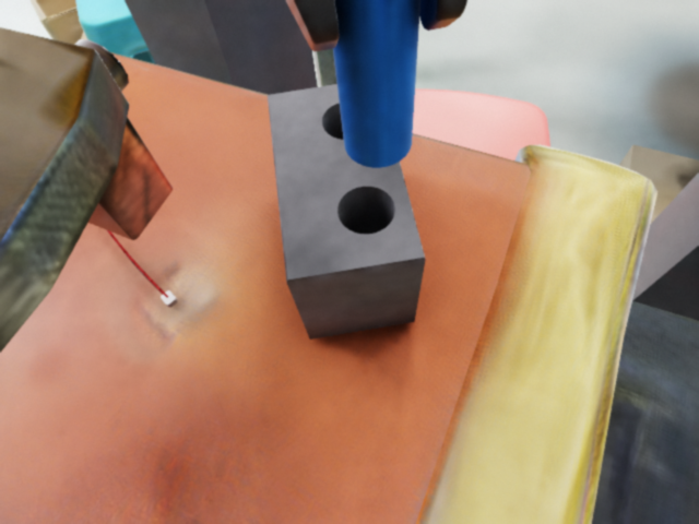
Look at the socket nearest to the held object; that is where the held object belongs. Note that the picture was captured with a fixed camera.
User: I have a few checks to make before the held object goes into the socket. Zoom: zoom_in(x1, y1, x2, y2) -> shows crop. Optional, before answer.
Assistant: zoom_in(240, 0, 560, 320)
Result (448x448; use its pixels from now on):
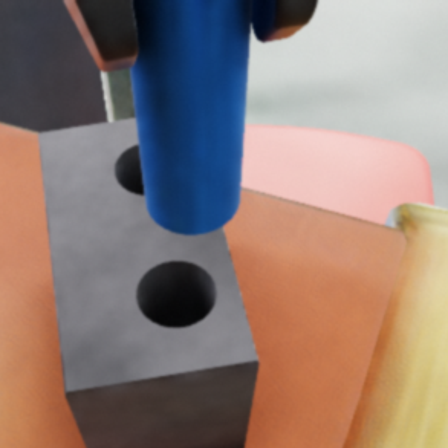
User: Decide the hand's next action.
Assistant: Move the held object 3.2 mm left and 1.1 mm to the far side. Then guide it straight in.
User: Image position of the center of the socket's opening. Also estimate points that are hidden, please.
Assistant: [176, 293]
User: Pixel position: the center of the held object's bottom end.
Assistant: [192, 202]
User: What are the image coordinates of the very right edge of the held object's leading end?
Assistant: [240, 199]
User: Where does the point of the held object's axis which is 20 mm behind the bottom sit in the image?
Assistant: [189, 90]
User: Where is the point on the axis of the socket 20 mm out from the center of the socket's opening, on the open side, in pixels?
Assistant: [172, 223]
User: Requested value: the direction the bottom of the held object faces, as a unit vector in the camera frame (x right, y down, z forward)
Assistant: [0.07, 0.48, 0.88]
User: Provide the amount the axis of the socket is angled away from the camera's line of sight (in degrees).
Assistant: 34
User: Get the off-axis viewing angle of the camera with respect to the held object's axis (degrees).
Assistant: 42
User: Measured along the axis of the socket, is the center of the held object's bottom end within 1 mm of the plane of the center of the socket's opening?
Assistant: no
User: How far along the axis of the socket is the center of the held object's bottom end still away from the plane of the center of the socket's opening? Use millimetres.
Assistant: 26.0 mm
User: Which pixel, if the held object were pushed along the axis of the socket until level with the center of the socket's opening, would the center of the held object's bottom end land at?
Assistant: [193, 297]
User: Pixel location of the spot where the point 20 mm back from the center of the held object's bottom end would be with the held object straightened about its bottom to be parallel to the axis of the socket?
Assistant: [191, 92]
